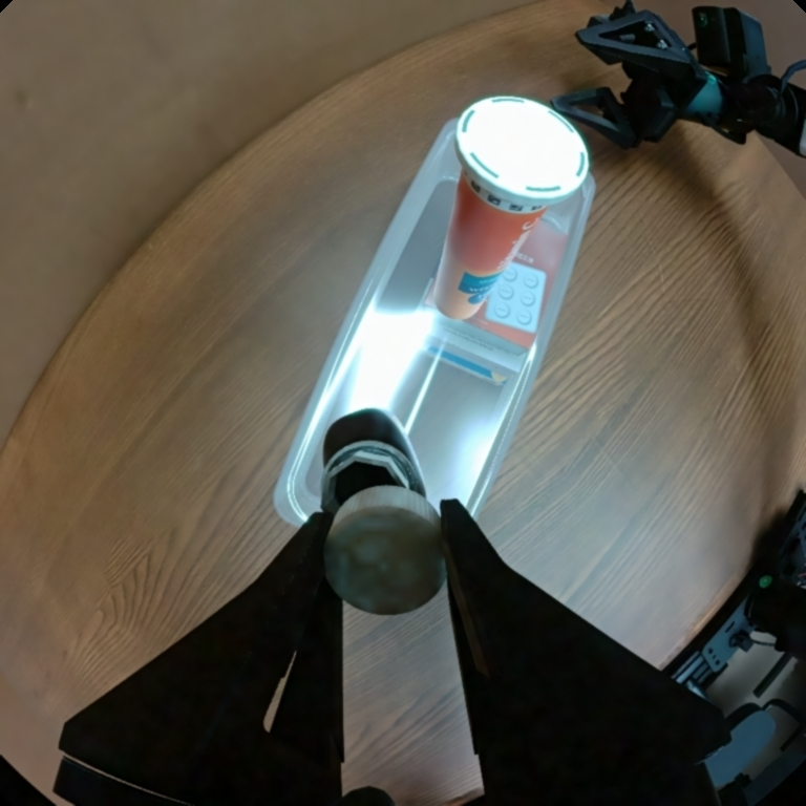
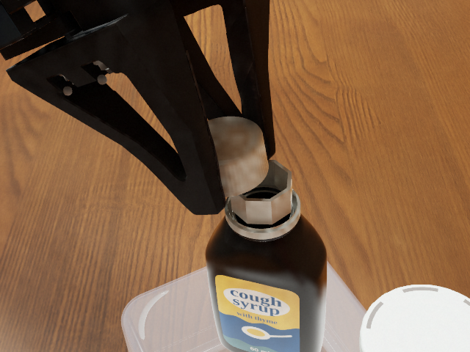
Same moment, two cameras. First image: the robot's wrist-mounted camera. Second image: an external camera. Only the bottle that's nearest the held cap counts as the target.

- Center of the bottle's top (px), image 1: (363, 499)
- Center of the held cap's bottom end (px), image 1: (387, 538)
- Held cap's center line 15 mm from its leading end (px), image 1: (385, 565)
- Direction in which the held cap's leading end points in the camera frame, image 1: [0.01, -0.07, 1.00]
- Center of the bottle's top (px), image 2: (260, 179)
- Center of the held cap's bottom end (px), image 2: (229, 171)
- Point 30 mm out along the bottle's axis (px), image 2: (256, 116)
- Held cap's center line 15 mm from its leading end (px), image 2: (222, 139)
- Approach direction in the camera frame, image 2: [0.07, 0.73, 0.68]
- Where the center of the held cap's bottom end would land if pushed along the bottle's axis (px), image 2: (230, 178)
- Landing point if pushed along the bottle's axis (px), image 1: (388, 534)
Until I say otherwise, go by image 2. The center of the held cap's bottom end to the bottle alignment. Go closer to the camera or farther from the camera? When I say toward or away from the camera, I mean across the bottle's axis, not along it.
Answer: Closer
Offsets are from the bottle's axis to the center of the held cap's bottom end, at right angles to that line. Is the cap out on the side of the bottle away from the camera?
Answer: Yes
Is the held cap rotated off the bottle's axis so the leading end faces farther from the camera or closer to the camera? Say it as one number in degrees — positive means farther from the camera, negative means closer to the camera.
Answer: -4
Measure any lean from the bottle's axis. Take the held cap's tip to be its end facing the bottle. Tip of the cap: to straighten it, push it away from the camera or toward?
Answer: Away
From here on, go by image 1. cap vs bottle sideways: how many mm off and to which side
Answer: 9.0 mm, right
